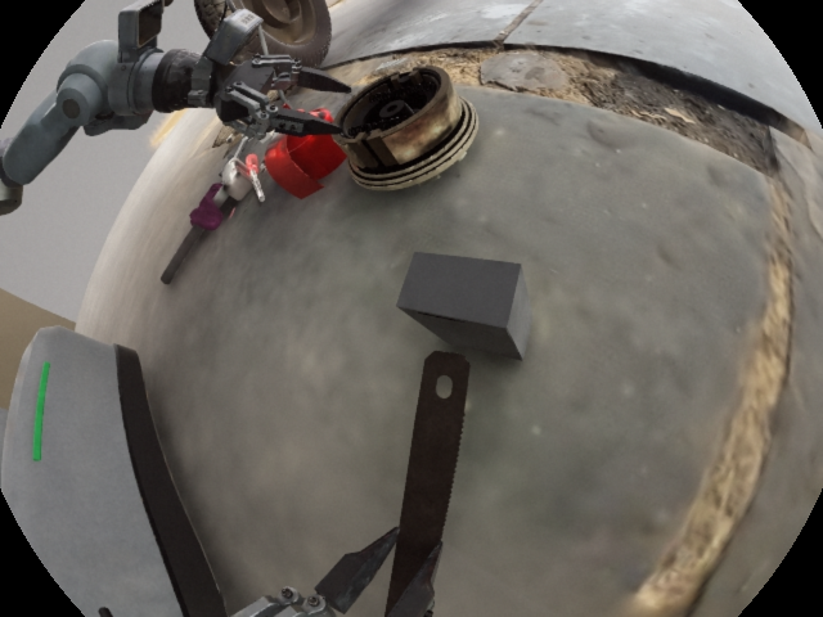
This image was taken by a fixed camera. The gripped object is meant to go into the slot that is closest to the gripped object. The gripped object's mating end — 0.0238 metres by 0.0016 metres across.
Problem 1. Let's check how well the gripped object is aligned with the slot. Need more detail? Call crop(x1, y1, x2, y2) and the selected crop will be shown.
crop(250, 260, 530, 540)
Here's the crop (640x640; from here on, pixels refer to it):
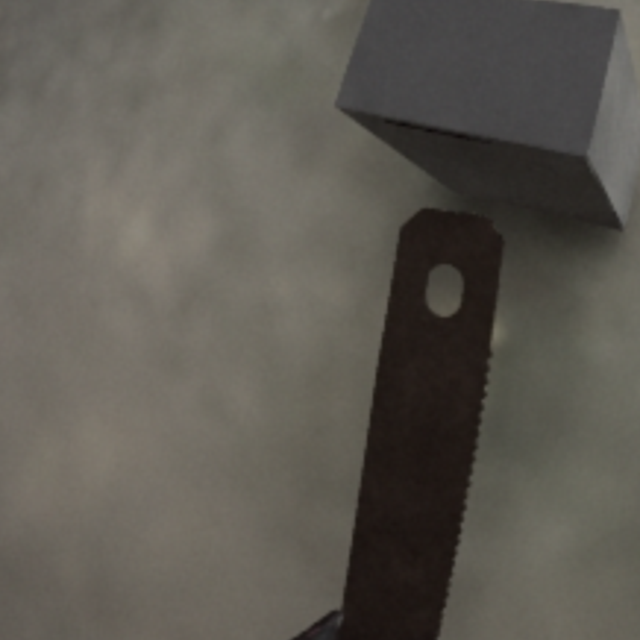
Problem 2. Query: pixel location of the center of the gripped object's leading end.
(455, 211)
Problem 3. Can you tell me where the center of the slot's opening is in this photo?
(434, 131)
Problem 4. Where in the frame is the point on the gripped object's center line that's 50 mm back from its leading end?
(422, 435)
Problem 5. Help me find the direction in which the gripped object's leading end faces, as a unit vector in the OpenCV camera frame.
[0.13, -0.99, 0.10]
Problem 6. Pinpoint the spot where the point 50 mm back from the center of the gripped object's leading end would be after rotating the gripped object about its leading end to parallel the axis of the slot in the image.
(382, 435)
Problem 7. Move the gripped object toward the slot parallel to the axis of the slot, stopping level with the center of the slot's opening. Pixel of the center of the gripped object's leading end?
(473, 150)
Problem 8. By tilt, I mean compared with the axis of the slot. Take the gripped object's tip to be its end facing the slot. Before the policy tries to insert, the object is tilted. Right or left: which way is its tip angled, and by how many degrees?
Left, 10 degrees
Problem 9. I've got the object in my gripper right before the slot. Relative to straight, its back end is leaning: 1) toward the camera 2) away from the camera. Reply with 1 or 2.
2
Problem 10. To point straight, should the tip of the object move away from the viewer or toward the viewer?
away
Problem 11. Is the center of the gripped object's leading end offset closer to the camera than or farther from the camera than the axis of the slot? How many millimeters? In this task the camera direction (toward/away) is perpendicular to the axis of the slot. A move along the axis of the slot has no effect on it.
Can't tell exactly from this view: somewhere between 3.0 mm closer and 9.0 mm farther. I'd look again from closer, or from another side.
